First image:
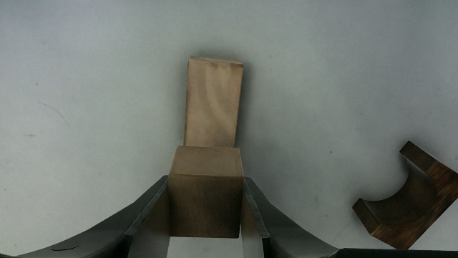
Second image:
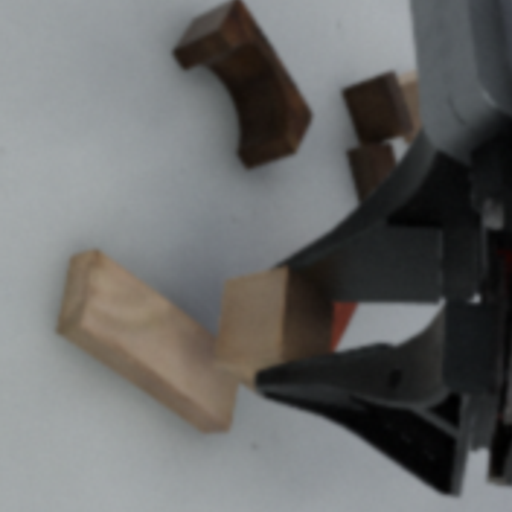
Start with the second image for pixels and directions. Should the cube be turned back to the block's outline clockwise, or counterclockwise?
clockwise

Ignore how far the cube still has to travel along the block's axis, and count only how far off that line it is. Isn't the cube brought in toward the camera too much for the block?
No

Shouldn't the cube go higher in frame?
Yes

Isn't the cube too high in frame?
No

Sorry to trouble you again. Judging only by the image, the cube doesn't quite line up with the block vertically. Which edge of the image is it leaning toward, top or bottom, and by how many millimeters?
Bottom, 3 mm

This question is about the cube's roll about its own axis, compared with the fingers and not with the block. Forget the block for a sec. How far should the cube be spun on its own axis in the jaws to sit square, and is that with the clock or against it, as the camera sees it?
2 degrees against the clock
